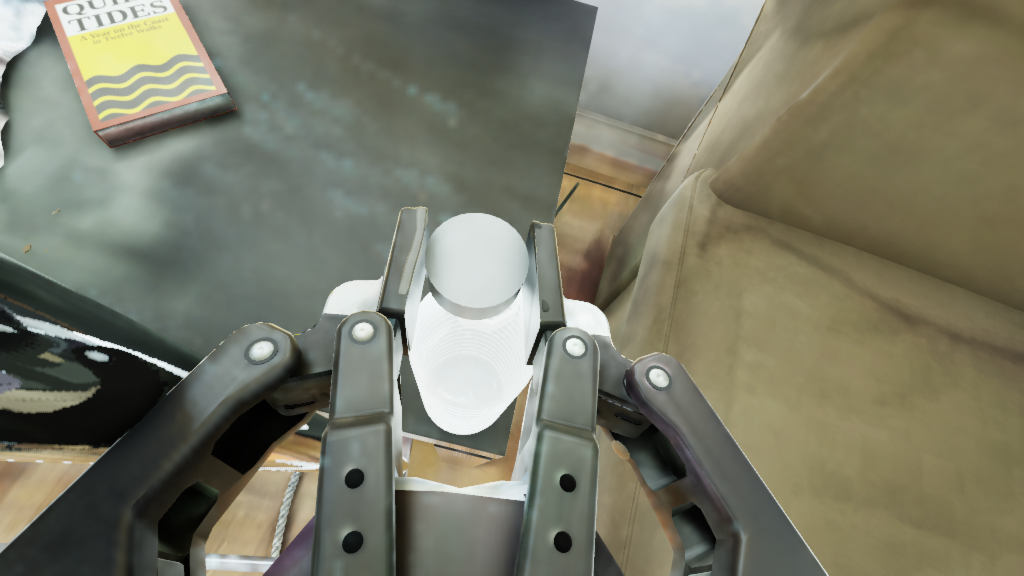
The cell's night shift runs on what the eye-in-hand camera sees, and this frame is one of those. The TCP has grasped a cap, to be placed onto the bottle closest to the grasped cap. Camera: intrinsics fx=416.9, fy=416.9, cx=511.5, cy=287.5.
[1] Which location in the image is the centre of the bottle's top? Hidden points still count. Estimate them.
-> [486, 289]
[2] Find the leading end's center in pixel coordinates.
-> [475, 274]
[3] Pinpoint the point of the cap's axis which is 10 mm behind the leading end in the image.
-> [477, 261]
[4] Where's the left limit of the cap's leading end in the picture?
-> [427, 265]
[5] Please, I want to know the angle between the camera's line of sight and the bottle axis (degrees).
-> 24°
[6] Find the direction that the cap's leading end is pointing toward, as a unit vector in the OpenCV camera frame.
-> [-0.14, 0.35, 0.93]
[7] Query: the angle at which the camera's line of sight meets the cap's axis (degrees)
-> 23°
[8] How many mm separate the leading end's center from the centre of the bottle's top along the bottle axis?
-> 9.4 mm
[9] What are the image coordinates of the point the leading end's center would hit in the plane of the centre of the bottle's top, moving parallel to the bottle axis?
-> [473, 286]
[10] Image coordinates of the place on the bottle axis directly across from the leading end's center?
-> [489, 277]
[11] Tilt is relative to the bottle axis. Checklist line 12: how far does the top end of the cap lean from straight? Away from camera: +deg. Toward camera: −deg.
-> -3°
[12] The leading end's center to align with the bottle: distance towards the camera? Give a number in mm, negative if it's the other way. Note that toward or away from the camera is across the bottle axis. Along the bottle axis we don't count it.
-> +0.1
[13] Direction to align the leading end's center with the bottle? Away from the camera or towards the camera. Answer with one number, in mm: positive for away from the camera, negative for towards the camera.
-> -0.1
